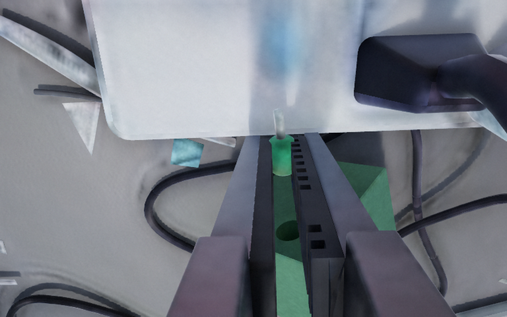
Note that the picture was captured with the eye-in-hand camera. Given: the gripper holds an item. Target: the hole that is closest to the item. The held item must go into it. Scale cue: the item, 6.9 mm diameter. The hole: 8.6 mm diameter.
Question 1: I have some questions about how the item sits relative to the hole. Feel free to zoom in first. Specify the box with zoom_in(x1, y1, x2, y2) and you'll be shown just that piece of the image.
zoom_in(210, 60, 430, 280)
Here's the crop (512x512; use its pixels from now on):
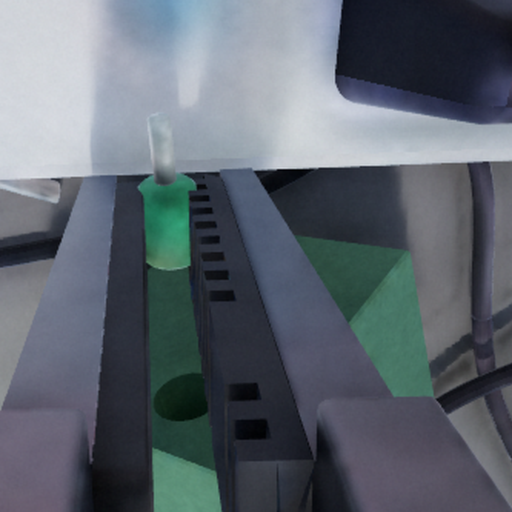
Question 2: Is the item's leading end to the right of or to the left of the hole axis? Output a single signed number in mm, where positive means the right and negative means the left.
+3
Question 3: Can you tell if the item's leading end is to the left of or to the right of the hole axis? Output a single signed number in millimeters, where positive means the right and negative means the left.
+3
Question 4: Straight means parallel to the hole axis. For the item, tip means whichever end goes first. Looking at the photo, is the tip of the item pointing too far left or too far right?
It's pointing too far left.
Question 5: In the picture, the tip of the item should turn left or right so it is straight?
right
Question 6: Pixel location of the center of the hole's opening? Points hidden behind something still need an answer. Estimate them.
(187, 396)
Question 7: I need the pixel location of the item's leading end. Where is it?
(173, 256)
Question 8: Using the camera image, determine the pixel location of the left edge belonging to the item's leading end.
(142, 261)
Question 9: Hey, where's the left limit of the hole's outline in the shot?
(153, 406)
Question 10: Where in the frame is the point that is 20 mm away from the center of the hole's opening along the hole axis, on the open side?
(142, 259)
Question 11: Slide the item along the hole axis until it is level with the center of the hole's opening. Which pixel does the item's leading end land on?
(214, 389)
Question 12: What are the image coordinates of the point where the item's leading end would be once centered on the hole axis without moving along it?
(143, 264)
